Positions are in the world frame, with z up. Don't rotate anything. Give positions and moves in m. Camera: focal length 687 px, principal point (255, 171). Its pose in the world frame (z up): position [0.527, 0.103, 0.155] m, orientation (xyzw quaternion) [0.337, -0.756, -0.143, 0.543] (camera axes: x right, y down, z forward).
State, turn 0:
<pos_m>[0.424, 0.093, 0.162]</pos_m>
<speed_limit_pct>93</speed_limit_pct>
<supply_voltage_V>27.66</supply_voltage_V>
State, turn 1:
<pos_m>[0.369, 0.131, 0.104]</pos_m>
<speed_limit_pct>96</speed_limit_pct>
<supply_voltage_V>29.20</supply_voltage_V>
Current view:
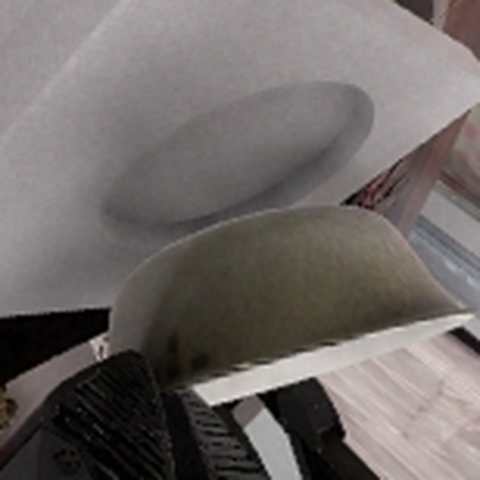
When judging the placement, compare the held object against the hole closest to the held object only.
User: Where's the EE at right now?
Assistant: [0.369, 0.131, 0.104]
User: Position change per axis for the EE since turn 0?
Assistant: [-0.055, 0.038, -0.058]
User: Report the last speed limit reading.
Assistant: 96%
